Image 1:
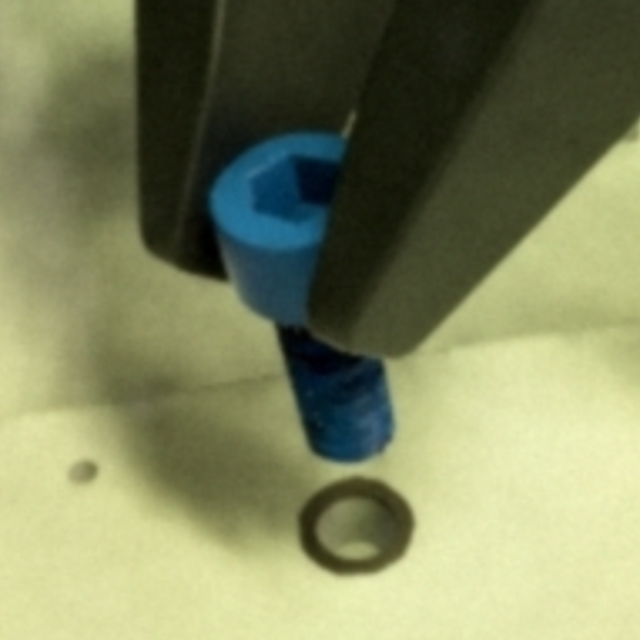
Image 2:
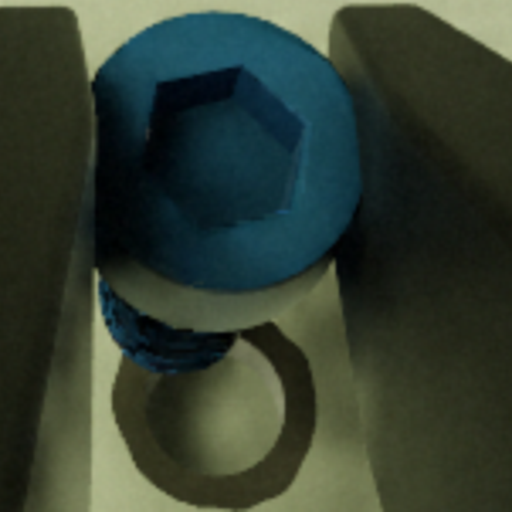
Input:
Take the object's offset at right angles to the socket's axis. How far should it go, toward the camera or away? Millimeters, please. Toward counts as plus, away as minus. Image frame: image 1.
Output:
-3.8 mm
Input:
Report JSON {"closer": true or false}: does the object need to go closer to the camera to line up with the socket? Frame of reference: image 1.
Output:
{"closer": false}
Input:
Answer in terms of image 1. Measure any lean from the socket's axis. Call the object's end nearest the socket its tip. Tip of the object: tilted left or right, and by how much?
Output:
Right by 6°
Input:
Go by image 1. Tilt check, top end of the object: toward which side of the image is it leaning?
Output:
Left
